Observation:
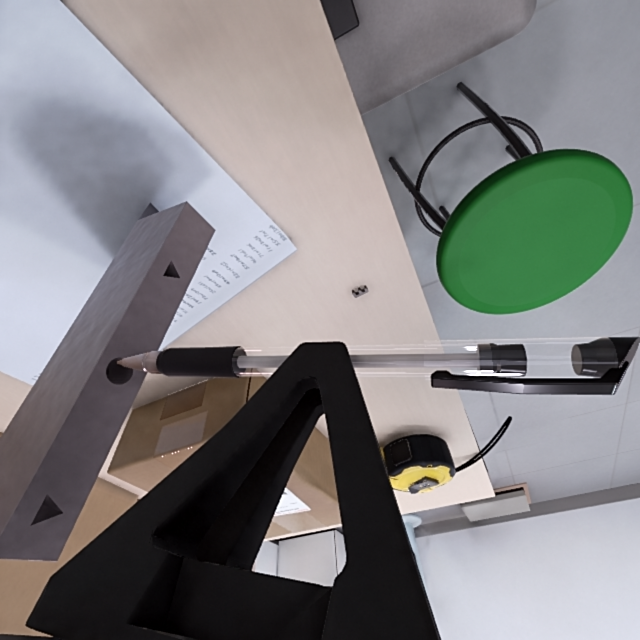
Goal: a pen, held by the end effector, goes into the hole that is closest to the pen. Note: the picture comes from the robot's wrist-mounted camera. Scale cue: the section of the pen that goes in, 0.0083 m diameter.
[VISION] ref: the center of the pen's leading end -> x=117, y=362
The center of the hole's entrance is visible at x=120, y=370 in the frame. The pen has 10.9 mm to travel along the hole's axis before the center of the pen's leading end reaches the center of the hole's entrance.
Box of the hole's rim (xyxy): [106, 357, 133, 384]
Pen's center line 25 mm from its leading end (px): x=171, y=362
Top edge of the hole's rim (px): x=120, y=357
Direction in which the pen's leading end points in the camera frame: [-0.95, 0.04, 0.31]
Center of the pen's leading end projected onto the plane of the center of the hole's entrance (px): x=102, y=363
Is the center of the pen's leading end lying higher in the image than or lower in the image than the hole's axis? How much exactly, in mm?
3.3 mm higher
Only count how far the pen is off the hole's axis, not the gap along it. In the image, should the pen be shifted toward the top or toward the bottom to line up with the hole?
Toward the bottom
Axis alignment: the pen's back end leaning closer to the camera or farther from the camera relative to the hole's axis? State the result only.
Farther
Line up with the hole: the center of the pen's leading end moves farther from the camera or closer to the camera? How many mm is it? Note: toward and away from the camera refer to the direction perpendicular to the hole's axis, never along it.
7.1 mm farther
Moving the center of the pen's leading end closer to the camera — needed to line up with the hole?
No
